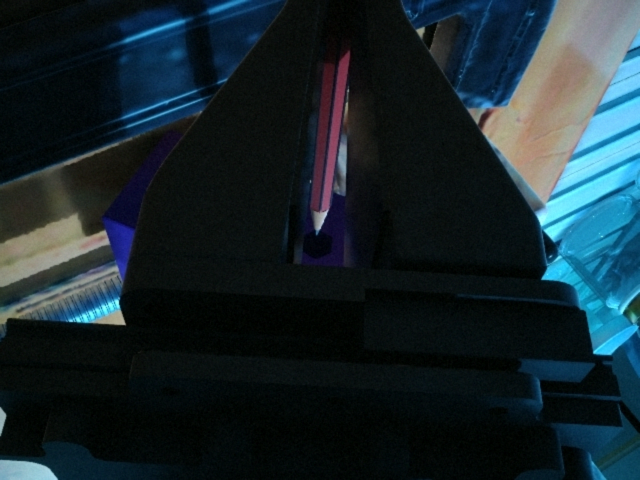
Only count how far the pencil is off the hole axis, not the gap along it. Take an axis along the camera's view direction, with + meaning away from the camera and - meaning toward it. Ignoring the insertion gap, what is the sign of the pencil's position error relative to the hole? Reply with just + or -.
-
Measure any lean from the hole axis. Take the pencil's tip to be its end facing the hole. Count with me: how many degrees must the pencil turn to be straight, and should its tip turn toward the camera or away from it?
7 degrees, toward the camera.
